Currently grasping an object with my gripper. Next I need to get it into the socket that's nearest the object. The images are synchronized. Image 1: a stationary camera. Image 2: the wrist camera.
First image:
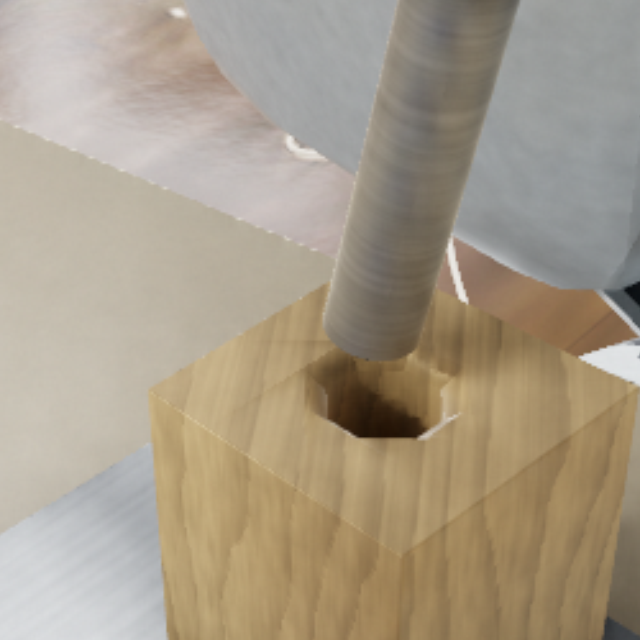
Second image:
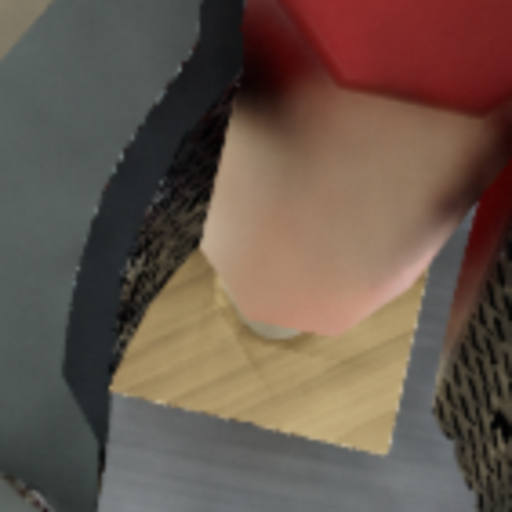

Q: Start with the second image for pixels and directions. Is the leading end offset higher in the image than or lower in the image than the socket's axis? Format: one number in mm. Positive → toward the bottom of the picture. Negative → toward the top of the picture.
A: 2
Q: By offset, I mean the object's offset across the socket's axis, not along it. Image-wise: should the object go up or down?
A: Up
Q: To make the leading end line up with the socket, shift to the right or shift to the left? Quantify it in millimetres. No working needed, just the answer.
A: Right, 1 mm
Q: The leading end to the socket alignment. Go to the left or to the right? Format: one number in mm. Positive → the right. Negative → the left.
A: 1
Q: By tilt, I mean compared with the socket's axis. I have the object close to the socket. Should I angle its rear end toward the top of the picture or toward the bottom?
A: Bottom
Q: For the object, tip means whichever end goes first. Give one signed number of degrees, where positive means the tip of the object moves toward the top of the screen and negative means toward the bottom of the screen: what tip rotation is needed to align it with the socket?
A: 10
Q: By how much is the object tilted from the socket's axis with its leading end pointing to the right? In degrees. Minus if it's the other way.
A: 1
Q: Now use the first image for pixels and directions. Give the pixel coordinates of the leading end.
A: (370, 333)
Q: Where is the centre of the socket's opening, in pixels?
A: (384, 387)
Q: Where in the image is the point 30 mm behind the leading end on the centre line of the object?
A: (447, 39)
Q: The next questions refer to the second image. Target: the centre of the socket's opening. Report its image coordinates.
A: (279, 277)
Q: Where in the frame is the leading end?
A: (278, 297)
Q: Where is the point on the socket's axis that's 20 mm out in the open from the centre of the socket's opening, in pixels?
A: (299, 281)
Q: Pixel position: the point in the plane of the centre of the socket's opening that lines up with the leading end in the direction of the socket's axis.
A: (273, 295)
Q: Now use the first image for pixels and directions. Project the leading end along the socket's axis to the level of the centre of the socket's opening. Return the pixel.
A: (369, 377)
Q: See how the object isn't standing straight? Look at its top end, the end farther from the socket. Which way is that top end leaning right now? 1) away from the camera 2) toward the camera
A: 2
